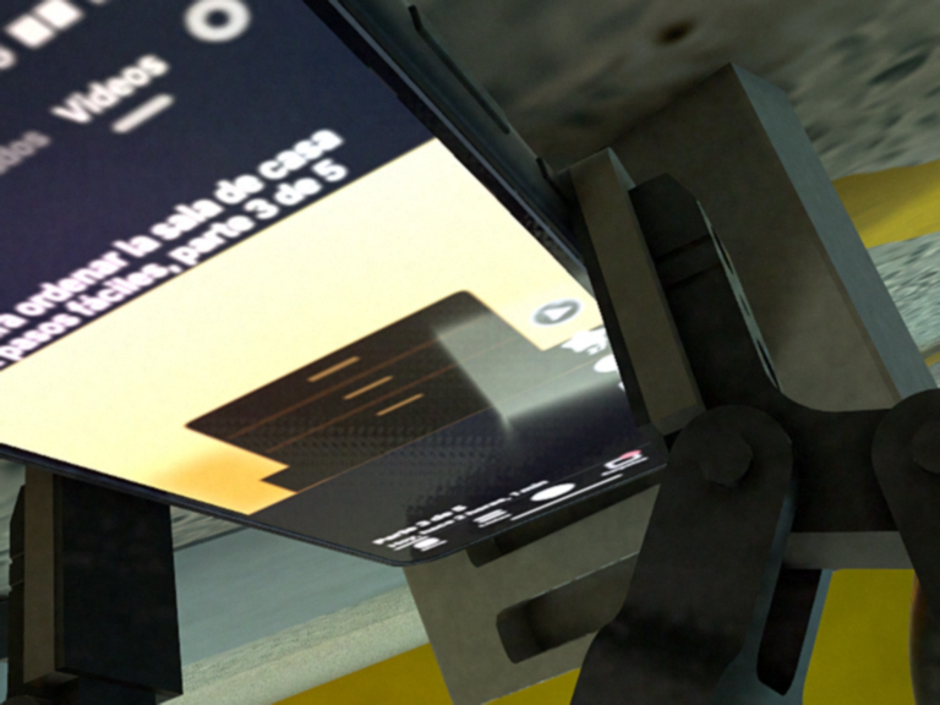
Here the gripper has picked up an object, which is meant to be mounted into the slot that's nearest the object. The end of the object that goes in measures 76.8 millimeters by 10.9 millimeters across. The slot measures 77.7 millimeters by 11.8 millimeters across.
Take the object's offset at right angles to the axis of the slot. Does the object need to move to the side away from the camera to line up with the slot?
No

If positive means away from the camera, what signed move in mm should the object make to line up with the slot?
-2.2 mm

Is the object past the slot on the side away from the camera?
Yes

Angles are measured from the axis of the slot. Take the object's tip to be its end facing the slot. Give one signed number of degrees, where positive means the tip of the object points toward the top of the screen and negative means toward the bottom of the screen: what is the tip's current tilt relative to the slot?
-16

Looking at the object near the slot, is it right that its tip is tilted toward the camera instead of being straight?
No
